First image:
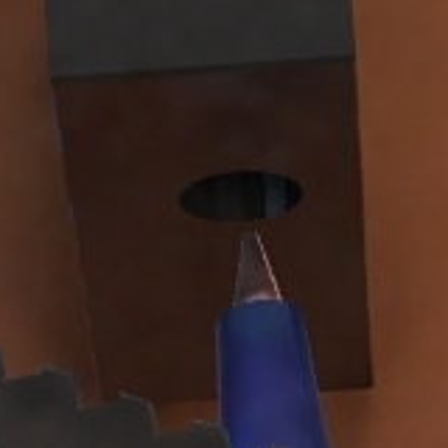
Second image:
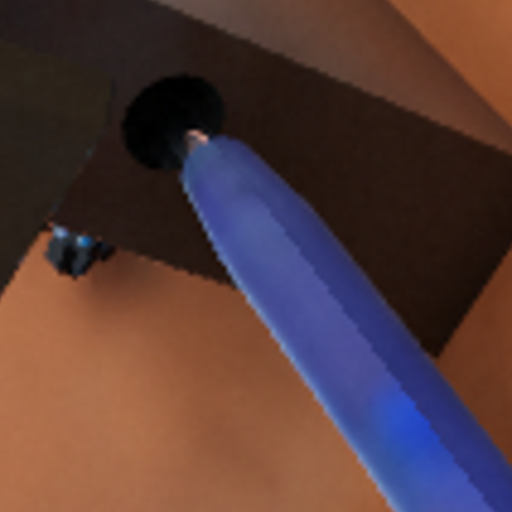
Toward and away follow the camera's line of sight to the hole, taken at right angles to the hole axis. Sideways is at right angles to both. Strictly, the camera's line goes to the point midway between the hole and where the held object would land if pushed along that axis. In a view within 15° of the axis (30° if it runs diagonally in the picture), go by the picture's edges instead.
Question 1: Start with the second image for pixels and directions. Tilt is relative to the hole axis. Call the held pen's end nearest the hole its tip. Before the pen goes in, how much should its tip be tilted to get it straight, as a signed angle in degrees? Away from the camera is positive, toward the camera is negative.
-6°
